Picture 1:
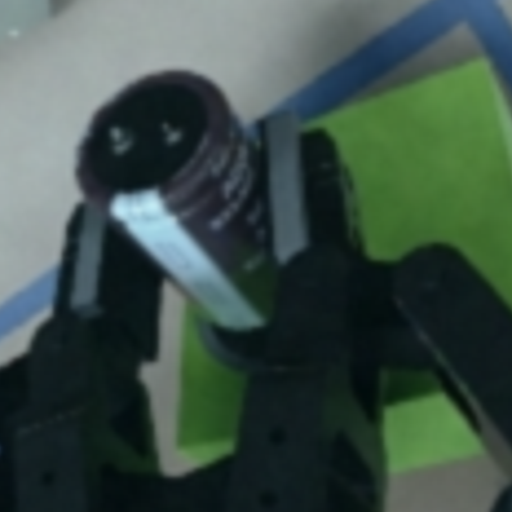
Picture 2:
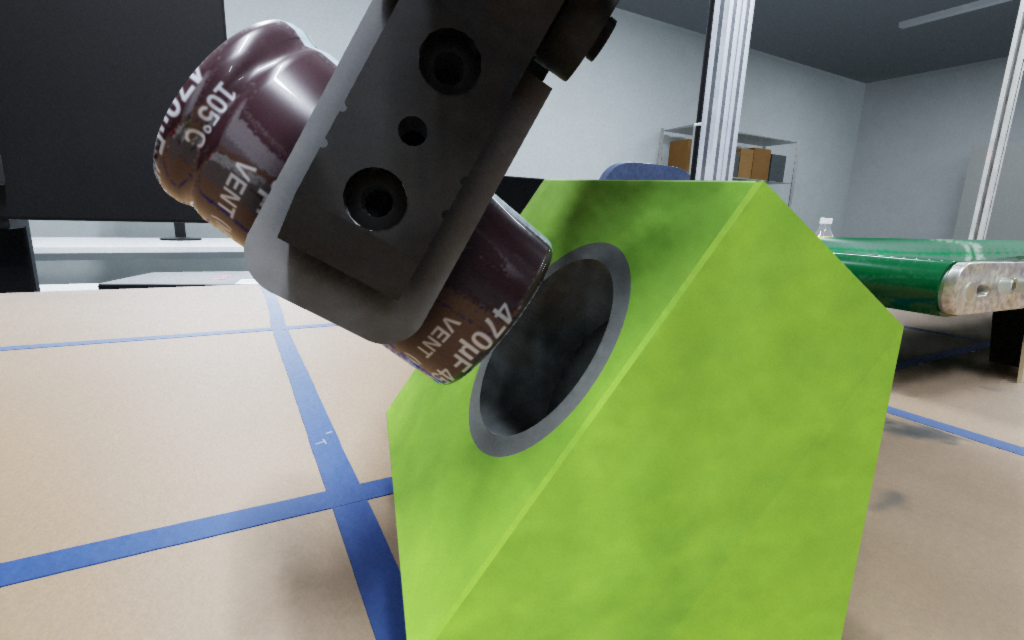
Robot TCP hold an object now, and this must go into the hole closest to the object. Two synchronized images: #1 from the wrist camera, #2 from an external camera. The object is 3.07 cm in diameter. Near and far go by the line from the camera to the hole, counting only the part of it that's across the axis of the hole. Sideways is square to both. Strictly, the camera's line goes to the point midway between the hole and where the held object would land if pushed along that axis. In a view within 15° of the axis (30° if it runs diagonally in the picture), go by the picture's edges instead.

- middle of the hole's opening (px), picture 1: (274, 286)
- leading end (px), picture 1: (251, 266)
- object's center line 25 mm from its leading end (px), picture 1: (205, 209)
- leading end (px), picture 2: (496, 314)
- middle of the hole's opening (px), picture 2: (539, 342)
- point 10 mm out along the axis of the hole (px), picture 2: (495, 314)
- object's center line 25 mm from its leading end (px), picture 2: (375, 220)
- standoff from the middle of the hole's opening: 9.9 mm
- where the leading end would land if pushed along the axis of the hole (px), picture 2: (540, 342)
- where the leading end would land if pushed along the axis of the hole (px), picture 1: (273, 287)

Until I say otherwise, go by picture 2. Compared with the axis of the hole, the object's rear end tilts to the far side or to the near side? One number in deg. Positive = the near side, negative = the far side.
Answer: -8

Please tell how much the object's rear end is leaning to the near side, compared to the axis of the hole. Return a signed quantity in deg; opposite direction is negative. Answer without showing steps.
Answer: -8

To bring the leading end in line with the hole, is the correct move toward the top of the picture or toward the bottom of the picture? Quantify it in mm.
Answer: 0.1 mm down

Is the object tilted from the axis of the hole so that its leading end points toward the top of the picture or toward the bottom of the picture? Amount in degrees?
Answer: 5° down

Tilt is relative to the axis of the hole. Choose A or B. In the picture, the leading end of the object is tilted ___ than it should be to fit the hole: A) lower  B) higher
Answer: A

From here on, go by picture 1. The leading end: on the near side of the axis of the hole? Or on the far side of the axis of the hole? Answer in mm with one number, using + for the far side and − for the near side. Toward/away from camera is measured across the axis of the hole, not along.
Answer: 0.0

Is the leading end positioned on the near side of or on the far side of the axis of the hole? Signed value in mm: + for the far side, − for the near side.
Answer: 0.0
